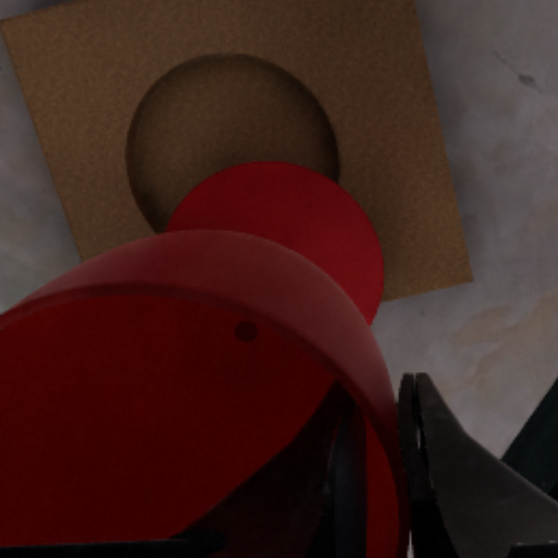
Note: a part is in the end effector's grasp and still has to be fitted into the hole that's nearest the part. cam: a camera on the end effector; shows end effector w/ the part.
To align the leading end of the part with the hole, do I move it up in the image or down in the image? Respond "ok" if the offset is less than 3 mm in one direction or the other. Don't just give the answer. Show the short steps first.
Leading end at [272, 273], hole at [233, 165]
Gap along the axis ≈ 32.5 mm
Pushed straight in, it lands at [283, 256]
Its miss has a component of 91.0 px down in the image
Scale that way ≈ 2.58 px/mm
Offset = 91.0 / 2.58 = 35.3 mm
Answer: Up
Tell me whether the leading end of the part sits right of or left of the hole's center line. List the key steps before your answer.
Leading end at [272, 273], hole at [233, 165]
Gap along the axis ≈ 32.5 mm
Pushed straight in, it lands at [283, 256]
Its miss has a component of 46.1 px right
Scale that way ≈ 2.57 px/mm
Offset = 46.1 / 2.57 = 17.9 mm
Answer: Right
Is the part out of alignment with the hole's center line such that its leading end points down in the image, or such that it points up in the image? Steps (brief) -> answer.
Leading end at [272, 273]
50 mm back along its center line: [252, 315]
If it were straight, that would be at [250, 308]
The difference has a component of 7.1 px down in the image
At about 3.26 px/mm, that's 7.1 / 3.26 = 2.2 mm
Its back end leans asin(2.2 / 50) = 3° that way, so its leading end points up in the image
Answer: Up
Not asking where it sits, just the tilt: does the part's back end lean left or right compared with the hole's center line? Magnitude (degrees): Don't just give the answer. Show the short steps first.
Leading end at [272, 273]
50 mm back along its center line: [252, 315]
If it were straight, that would be at [250, 308]
The difference has a component of 2.3 px right
At about 3.37 px/mm, that's 2.3 / 3.37 = 0.7 mm
Its back end leans asin(0.7 / 50) = 1° that way, so its leading end points left
Answer: 1° right
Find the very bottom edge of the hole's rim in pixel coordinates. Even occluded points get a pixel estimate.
[238, 270]
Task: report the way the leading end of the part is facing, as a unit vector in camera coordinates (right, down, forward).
[-0.03, -0.32, 0.95]
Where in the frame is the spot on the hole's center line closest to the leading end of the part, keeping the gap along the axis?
[216, 173]
